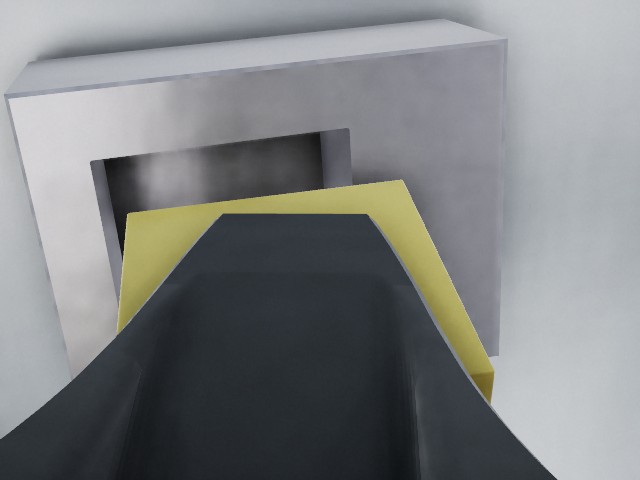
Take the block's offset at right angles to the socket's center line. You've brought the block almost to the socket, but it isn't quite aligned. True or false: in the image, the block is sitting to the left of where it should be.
False
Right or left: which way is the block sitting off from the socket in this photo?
right
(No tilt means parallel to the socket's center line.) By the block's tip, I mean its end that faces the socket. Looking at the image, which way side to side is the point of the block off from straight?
Right
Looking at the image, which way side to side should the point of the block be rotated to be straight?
Left
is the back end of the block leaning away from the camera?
yes
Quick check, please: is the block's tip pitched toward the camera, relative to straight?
Yes
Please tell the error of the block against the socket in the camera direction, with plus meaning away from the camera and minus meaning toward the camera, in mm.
+4 mm
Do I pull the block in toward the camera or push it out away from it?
Pull it in toward the camera, 4 mm.
